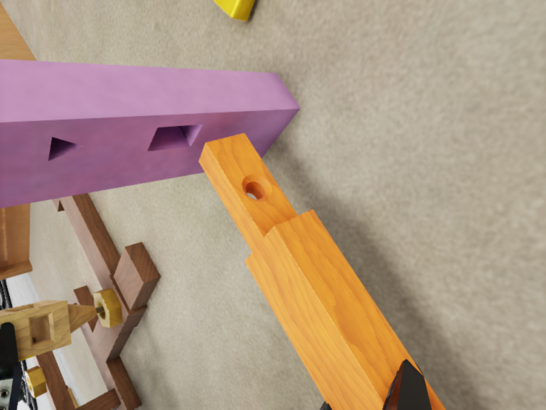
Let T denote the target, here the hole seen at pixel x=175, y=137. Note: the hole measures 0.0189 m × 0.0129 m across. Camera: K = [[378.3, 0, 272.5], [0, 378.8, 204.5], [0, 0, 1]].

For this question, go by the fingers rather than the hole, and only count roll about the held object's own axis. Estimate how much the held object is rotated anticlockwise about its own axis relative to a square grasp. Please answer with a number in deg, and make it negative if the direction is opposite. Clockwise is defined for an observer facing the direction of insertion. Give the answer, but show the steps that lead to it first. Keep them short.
Across its leading end, its midline runs from (201, 152) to (240, 141)
Square in the fingers, that would run from (202, 149) to (238, 144)
So it's rolled about 11° anticlockwise
Answer: 11
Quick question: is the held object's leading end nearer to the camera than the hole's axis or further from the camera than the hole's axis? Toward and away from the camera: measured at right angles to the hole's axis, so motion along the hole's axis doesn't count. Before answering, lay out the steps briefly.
Leading end at (221, 146), hole at (175, 137)
Gap along the axis ≈ 7.1 mm
Pushed straight in, it lands at (213, 133)
Its miss has a component of 14.2 px further from the camera
Scale that way ≈ 1.37 px/mm
Offset = 14.2 / 1.37 = 10.4 mm
Answer: further
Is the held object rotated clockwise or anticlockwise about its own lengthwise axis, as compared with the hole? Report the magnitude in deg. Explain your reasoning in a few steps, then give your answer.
Across its leading end, its midline runs from (201, 152) to (240, 141)
Matched to the hole, that would run from (202, 149) to (238, 144)
So it's rolled about 10° anticlockwise
Answer: anticlockwise, 10°
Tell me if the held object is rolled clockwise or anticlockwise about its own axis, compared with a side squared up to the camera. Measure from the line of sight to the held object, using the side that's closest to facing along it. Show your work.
Across its leading end, its midline runs from (201, 152) to (240, 141)
Square to the camera, that would run from (201, 158) to (240, 134)
So it's rolled about 33° clockwise
Answer: clockwise
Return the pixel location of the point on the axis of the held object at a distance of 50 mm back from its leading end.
(288, 254)
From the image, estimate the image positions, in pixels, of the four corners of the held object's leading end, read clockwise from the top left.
(204, 142), (244, 132), (235, 150), (198, 161)
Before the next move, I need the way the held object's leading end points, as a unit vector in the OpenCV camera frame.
[-0.52, -0.81, 0.27]
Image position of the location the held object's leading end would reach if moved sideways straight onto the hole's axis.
(184, 152)
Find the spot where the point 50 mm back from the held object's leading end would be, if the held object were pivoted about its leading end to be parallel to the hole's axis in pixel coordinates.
(286, 254)
